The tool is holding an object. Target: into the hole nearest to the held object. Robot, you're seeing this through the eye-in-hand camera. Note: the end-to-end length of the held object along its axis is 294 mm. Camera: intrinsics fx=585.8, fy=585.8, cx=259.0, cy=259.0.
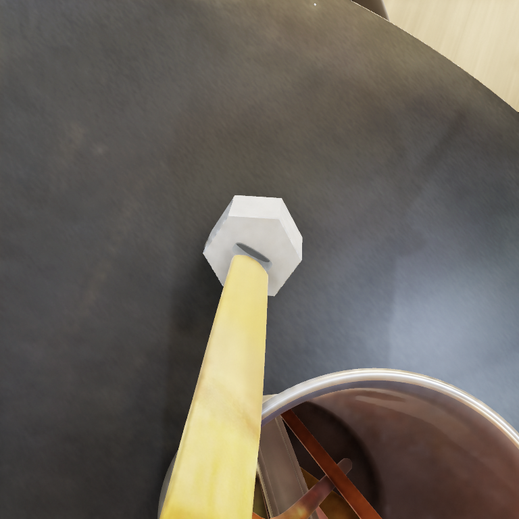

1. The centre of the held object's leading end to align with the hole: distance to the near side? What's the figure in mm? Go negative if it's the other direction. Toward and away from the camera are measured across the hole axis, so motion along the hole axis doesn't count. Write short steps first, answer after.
Leading end at (250, 263), hole at (252, 257)
Gap along the axis ≈ 4.2 mm
Pushed straight in, it lands at (251, 260)
Its miss has a component of 3.2 px to the far side
Scale that way ≈ 1.8 px/mm
Offset = 3.2 / 1.8 = 1.8 mm
=> 1.8
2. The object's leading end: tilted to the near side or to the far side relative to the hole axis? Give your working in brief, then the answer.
Leading end at (250, 263)
50 mm back along its center line: (241, 309)
If it were straight, that would be at (240, 315)
The difference has a component of 6.0 px to the near side
At about 2.07 px/mm, that's 6.0 / 2.07 = 2.9 mm
Its back end leans asin(2.9 / 50) = 3° that way, so its leading end points to the far side
=> far side
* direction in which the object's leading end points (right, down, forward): [0.06, -0.37, 0.93]
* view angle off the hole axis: 25 degrees
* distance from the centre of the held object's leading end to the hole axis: 1.8 mm
